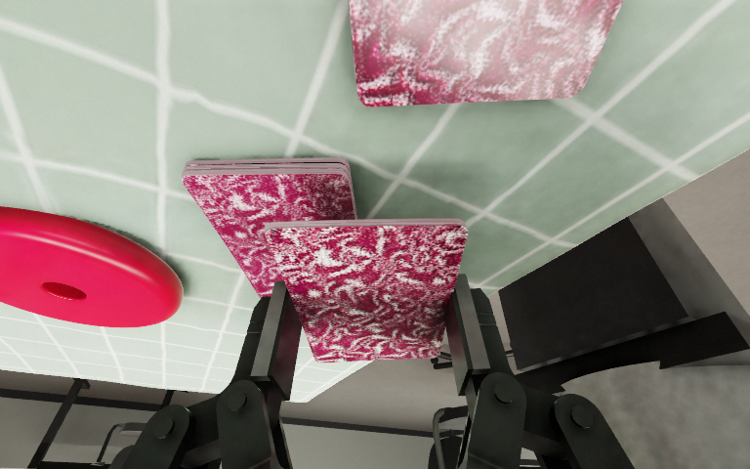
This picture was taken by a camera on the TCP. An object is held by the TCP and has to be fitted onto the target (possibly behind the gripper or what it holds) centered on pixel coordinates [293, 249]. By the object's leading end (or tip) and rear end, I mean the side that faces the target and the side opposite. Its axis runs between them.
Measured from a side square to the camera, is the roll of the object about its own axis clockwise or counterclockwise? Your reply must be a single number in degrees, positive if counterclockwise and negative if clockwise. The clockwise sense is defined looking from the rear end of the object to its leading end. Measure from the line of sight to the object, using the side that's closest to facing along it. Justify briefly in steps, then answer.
Across its leading end, its midline runs from x=295, y=304 to x=448, y=299
Square to the camera, that would run from x=294, y=301 to x=448, y=302
So it's rolled about 3° counterclockwise
So: 3
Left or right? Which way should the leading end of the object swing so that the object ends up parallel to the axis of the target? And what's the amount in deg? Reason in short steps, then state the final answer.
Leading end at x=371, y=302
10 mm back along its center line: x=371, y=326
If it were straight, that would be at x=370, y=327
The difference has a component of 0.0 px right
At about 2.77 px/mm, that's 0.0 / 2.77 = 0.0 mm
Its rear end leans asin(0.0 / 10) = 0° that way
So: 0°
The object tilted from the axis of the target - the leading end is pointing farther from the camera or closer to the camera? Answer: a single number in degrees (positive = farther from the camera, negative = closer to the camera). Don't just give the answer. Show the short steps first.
If it were straight, the object would be seen about 63° from end-on
It's seen about 57° from end-on
Its rear end leans 63 - 57 = 6° closer to the camera, so its leading end points farther from the camera
So: 6
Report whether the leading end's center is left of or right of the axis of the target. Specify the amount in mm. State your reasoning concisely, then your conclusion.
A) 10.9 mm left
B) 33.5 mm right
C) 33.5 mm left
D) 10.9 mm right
Leading end at x=371, y=302, target at x=293, y=249
Gap along the axis ≈ 25.8 mm
Pushed straight on, it lands at x=372, y=246
Its miss has a component of 78.4 px right
Scale that way ≈ 2.34 px/mm
Offset = 78.4 / 2.34 = 33.5 mm
So: B
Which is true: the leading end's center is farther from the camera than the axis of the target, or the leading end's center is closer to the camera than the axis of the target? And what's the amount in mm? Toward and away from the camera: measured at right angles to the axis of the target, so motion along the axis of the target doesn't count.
Closer, 8.7 mm
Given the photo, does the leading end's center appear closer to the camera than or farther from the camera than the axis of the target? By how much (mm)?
Closer, 8.7 mm
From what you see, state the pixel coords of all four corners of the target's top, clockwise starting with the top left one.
x=174, y=174, x=349, y=169, x=367, y=296, x=260, y=297
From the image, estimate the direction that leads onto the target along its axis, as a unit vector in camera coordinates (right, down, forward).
[0.02, -0.79, 0.62]
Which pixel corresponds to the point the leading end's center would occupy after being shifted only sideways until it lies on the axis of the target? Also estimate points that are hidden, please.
x=282, y=304
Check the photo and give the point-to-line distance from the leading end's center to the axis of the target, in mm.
34.7 mm
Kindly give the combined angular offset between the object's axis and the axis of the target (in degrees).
6°
